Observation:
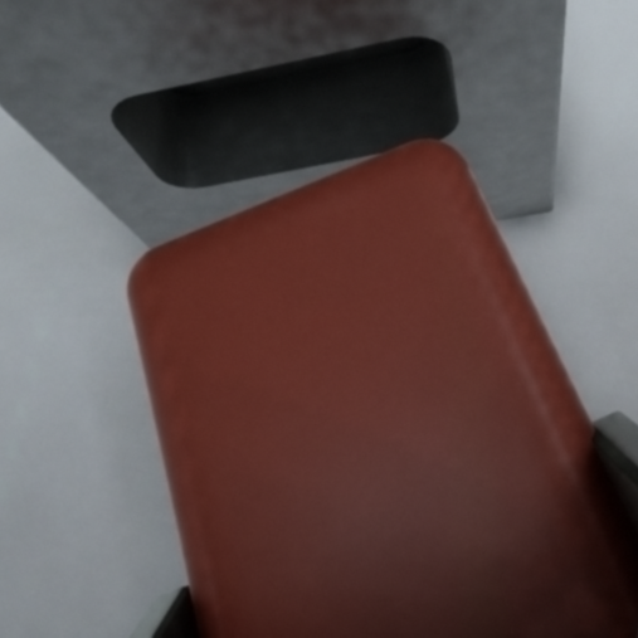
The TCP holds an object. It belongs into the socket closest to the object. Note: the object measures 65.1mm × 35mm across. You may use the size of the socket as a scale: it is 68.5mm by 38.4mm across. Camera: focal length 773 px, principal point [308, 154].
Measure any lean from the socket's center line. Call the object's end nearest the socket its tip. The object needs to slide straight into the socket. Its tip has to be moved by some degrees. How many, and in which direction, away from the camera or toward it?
2.9 degrees, away from the camera.

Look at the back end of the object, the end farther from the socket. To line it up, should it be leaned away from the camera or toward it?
Toward it

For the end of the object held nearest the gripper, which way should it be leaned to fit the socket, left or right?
left
